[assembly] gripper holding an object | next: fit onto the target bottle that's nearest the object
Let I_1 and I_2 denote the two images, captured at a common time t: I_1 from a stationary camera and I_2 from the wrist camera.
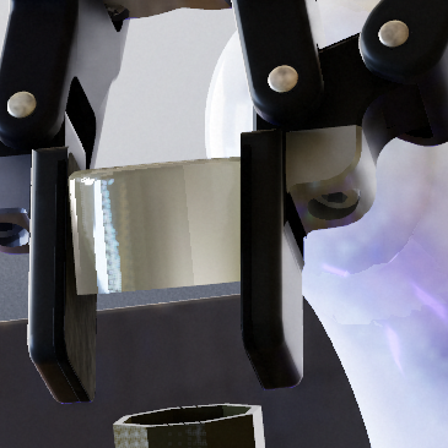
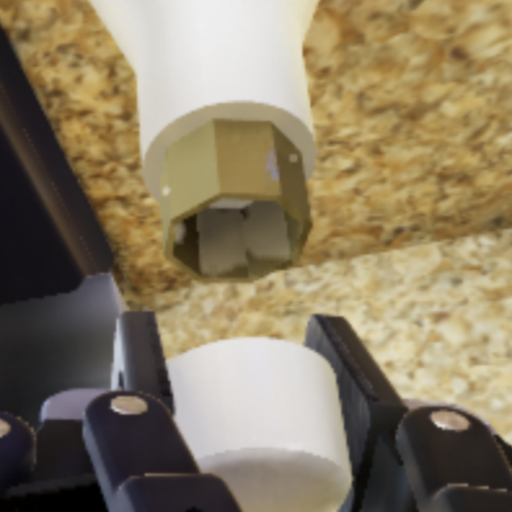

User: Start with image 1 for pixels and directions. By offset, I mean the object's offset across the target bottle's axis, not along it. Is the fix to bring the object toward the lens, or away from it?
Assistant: Away from the lens, 12 mm.
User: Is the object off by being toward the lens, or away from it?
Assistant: Toward the lens, 12 mm.
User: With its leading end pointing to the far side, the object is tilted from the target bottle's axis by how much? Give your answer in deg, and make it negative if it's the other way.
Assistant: -4
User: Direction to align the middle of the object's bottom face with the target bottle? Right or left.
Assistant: right
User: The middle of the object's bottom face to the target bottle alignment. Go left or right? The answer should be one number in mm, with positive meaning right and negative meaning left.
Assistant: 1
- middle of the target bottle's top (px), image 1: [187, 415]
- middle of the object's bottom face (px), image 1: [169, 286]
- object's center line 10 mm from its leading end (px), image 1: [164, 225]
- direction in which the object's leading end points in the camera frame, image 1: [0.09, 0.99, 0.06]
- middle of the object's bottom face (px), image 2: [241, 393]
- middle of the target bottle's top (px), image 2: [236, 241]
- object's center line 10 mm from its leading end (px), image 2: [246, 444]
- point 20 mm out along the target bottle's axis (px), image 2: [246, 339]
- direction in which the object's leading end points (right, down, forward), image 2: [0.03, -0.80, 0.59]
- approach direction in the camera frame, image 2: [0.03, -0.84, 0.53]
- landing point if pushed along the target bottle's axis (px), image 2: [230, 284]
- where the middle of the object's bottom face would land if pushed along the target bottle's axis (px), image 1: [183, 424]
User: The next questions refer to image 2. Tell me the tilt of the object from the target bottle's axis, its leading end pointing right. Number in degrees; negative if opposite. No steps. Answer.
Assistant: -1
